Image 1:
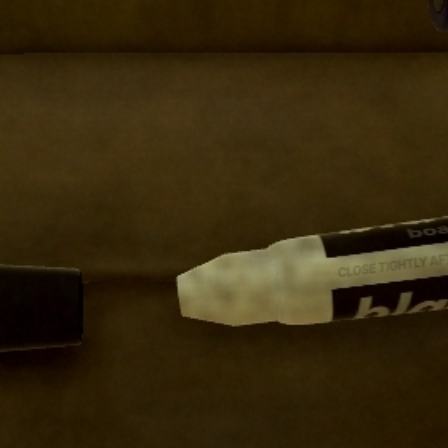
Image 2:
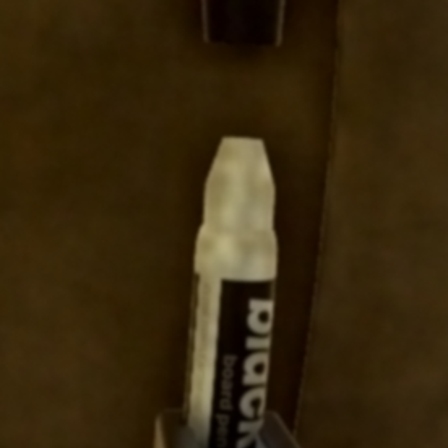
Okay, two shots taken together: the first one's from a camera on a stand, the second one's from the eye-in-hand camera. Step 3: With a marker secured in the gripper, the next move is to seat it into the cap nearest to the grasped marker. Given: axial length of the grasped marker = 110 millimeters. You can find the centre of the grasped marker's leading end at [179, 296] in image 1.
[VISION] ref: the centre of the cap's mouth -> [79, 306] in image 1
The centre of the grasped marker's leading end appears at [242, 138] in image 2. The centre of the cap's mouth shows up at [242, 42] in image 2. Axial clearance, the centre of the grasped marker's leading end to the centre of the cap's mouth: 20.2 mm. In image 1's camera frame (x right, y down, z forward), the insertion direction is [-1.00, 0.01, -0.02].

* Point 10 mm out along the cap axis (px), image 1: [129, 305]
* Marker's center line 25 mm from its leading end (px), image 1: [305, 280]
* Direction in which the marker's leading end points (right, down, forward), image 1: [-0.99, 0.13, 0.10]
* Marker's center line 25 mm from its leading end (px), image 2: [235, 256]
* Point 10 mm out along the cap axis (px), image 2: [241, 89]
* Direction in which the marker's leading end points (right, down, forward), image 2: [0.03, -0.96, -0.29]
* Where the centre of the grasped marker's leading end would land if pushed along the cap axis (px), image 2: [245, 42]
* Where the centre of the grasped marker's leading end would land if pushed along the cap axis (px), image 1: [79, 297]
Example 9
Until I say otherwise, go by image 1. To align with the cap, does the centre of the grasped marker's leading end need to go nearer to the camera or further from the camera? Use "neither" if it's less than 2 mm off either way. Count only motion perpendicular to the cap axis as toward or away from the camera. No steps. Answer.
neither
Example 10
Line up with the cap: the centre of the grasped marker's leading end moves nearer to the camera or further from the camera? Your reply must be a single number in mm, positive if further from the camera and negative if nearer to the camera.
1.0
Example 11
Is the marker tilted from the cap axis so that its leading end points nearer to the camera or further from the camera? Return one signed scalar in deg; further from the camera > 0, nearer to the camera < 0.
7
